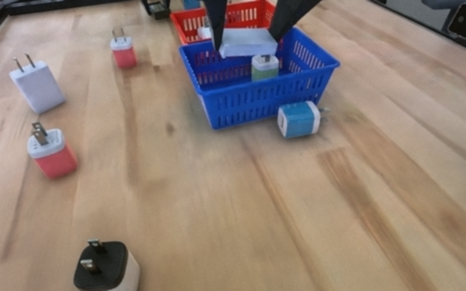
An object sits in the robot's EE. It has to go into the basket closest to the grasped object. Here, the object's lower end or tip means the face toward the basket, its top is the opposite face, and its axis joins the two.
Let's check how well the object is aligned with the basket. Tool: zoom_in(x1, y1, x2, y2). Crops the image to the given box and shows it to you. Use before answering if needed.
zoom_in(130, 0, 420, 290)
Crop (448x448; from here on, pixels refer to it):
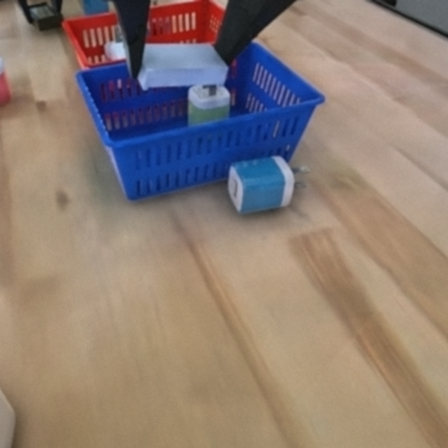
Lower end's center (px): (176, 75)
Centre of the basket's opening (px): (192, 84)
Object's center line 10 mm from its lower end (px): (179, 62)
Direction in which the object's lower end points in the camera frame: [-0.14, 0.66, 0.74]
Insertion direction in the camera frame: [0.04, 0.72, 0.70]
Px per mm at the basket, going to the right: 1.4
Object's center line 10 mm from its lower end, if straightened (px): (176, 61)

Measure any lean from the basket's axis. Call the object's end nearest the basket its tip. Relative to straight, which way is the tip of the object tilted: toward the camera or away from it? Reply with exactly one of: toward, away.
away

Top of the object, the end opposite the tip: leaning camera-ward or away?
Camera-ward

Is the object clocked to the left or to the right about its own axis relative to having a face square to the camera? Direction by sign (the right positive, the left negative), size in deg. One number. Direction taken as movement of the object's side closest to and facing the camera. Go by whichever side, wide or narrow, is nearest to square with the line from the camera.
+24.5

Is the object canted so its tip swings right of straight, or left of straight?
Left
